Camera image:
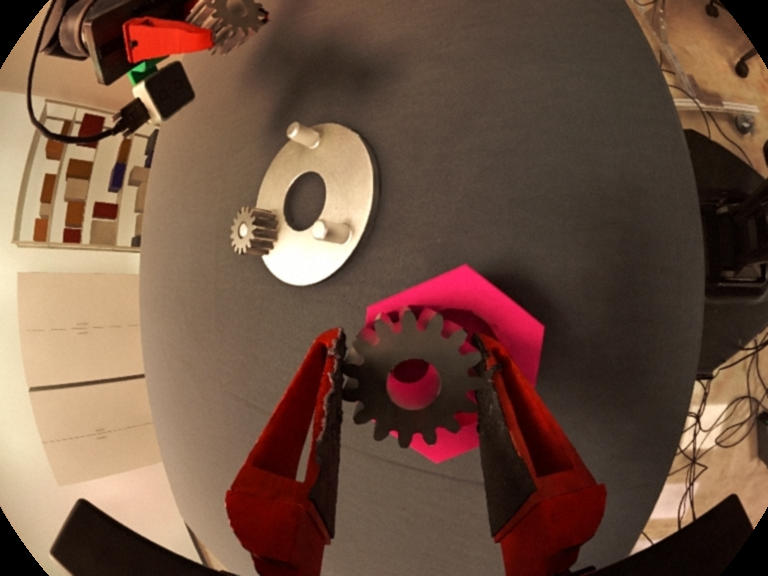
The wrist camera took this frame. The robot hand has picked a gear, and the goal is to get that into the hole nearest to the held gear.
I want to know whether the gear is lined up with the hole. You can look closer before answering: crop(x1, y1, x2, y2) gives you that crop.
crop(220, 190, 580, 550)
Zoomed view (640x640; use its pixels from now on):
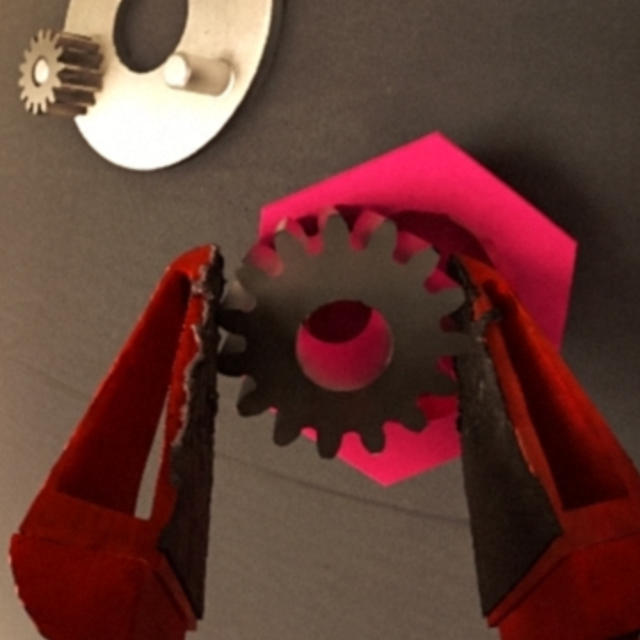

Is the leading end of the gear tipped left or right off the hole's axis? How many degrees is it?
3° left

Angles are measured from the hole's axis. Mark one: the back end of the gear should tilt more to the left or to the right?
left

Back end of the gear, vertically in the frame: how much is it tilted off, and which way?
2°, down

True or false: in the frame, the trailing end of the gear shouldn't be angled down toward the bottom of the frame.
True

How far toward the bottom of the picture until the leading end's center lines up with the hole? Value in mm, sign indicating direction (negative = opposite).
3

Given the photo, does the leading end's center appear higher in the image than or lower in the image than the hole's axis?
higher
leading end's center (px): [335, 308]
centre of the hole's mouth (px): [415, 321]
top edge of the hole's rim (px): [416, 209]
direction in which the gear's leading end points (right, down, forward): [0.02, 0.01, 1.00]
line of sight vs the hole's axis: 15°
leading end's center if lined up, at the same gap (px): [416, 323]
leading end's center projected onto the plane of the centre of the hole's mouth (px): [335, 306]
